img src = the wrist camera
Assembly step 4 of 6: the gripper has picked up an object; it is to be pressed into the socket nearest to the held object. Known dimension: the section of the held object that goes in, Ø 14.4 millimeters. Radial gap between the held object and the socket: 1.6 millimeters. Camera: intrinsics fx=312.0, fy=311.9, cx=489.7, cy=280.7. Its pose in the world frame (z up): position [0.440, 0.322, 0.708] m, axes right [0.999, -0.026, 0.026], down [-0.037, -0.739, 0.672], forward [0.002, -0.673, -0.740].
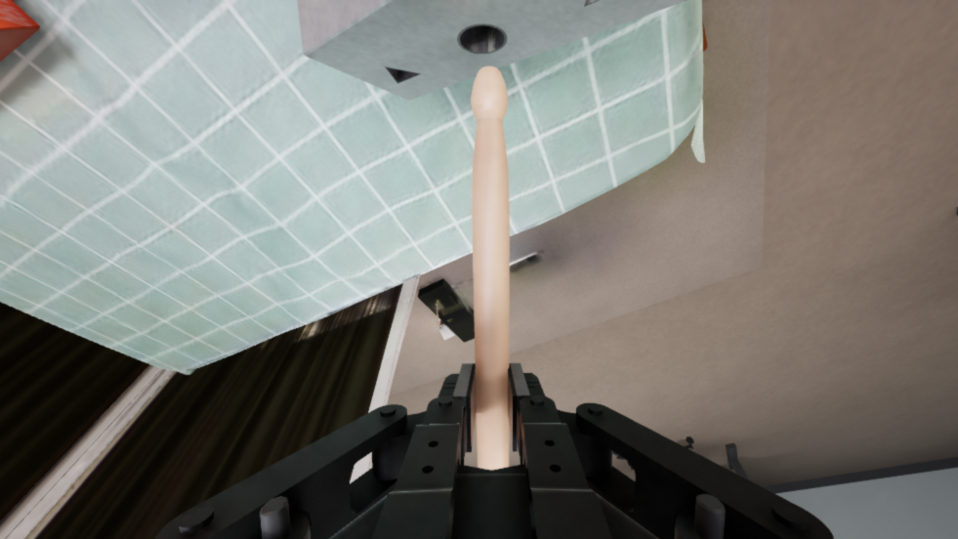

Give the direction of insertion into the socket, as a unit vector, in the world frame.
[0.01, 0.84, -0.54]
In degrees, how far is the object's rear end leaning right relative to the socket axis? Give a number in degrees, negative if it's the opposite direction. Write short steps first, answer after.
Leading end at (489, 68)
50 mm back along its center line: (490, 203)
If it were straight, that would be at (492, 203)
The difference has a component of 1.5 px left
At about 2.43 px/mm, that's 1.5 / 2.43 = 0.6 mm
Its rear end leans asin(0.6 / 50) = 1° that way, so its leading end points right
Answer: -1
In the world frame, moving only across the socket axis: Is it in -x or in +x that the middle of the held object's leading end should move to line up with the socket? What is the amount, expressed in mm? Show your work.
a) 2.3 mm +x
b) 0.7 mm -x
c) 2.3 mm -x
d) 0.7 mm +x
Move right ≈ -2.4 mm, along [1.00, -0.01, 0.01]
Move away from the camera ≈ 5.4 mm, along [0.01, -0.54, -0.84]
x: -2.4 × 1.0 + 5.4 × 0.01 = -2.3 mm
Answer: c
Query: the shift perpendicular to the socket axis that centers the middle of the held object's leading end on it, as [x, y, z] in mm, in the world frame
[-2.4, -2.9, -4.6]
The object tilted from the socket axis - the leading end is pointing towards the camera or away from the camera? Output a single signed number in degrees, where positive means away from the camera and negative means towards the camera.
-3
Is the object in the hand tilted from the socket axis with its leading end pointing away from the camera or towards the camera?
Towards
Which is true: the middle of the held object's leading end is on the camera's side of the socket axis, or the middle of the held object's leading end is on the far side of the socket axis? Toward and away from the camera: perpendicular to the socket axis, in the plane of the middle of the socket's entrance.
Camera's side
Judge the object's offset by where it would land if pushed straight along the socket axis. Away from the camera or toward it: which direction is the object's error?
Toward the camera.
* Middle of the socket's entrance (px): (482, 40)
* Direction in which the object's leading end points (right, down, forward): [-0.01, -0.98, -0.21]
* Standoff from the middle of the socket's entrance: 12.9 mm
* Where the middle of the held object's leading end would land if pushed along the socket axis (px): (488, 31)
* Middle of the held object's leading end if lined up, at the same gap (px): (483, 76)
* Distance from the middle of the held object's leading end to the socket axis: 6.0 mm
